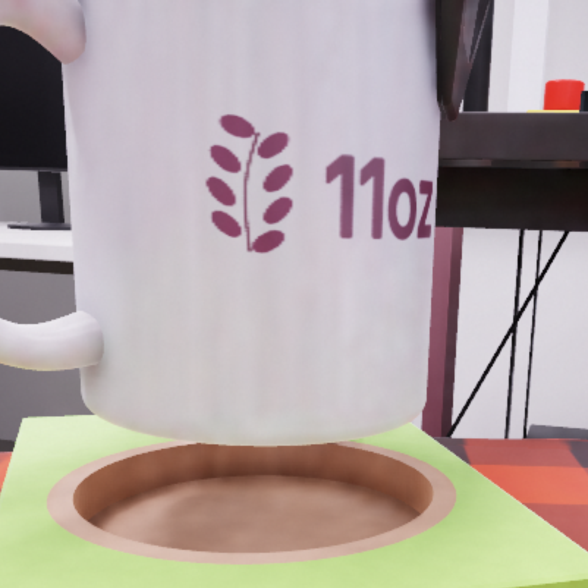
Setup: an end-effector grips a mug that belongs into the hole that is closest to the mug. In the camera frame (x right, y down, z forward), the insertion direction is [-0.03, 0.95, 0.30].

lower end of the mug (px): [258, 404]
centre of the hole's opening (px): [258, 485]
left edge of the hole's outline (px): [76, 487]
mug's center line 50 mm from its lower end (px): [260, 194]
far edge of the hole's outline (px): [258, 438]
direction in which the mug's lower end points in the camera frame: [-0.05, 0.95, 0.31]
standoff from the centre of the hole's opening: 17.9 mm
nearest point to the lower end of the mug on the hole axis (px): [257, 414]
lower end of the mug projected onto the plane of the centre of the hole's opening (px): [259, 472]
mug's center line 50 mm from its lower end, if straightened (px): [256, 194]
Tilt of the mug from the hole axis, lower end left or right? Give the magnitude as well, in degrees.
left, 1.1°
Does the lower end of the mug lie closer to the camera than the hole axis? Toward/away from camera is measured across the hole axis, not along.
no
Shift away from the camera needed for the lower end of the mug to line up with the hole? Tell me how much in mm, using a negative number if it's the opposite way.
-10.8
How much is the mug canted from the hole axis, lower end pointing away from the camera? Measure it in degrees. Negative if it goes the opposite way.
0.5
